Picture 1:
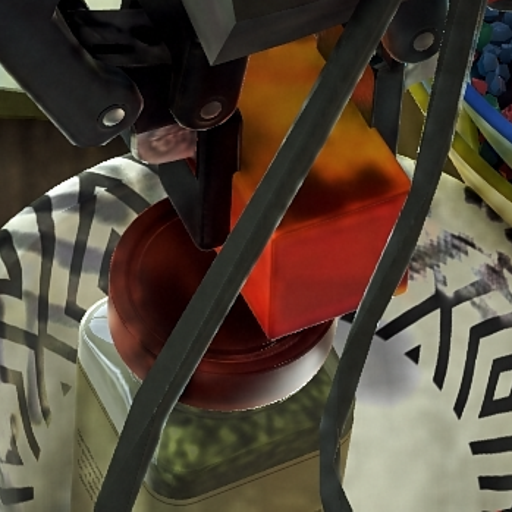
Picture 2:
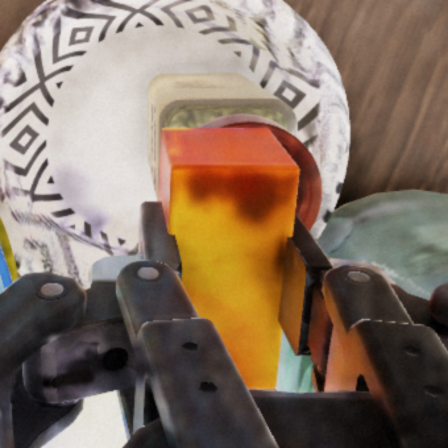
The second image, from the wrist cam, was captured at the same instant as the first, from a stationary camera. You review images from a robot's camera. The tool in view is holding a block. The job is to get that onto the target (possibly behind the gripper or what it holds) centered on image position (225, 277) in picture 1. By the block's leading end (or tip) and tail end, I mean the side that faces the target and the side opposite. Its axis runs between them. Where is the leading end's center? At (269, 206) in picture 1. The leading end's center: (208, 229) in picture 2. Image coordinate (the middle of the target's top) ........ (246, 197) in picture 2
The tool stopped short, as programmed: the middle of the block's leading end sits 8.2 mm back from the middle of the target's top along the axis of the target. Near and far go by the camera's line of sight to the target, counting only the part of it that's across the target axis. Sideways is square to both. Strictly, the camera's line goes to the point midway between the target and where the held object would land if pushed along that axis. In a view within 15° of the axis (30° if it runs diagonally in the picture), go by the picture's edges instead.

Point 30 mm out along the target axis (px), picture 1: (236, 182)
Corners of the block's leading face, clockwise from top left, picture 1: (136, 121), (270, 77), (409, 294), (269, 343)
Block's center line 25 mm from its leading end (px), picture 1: (273, 116)
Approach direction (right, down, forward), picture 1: [-0.06, 0.58, 0.81]
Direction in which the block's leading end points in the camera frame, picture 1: [-0.01, 0.65, 0.76]
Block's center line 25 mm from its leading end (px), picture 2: (224, 276)
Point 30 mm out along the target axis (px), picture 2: (271, 236)
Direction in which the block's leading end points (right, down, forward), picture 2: [-0.01, -0.32, 0.95]
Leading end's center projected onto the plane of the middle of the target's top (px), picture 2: (204, 219)
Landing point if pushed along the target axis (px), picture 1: (266, 231)
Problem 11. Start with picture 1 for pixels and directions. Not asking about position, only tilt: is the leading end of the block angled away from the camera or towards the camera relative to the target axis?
Towards
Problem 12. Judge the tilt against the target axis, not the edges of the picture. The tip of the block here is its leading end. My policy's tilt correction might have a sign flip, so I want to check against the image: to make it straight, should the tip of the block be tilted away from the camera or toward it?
The tip should be tilted away from the camera.
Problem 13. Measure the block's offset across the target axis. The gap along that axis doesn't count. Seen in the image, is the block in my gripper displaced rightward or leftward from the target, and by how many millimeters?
Rightward, 6.5 mm
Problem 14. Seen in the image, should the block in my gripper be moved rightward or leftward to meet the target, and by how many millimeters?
Leftward, 6.5 mm
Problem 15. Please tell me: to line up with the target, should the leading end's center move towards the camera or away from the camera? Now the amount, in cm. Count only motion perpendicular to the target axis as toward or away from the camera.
Towards, 1.18 cm
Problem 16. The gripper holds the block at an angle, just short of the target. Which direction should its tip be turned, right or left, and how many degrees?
Left, 3 degrees
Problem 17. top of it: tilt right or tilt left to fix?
right
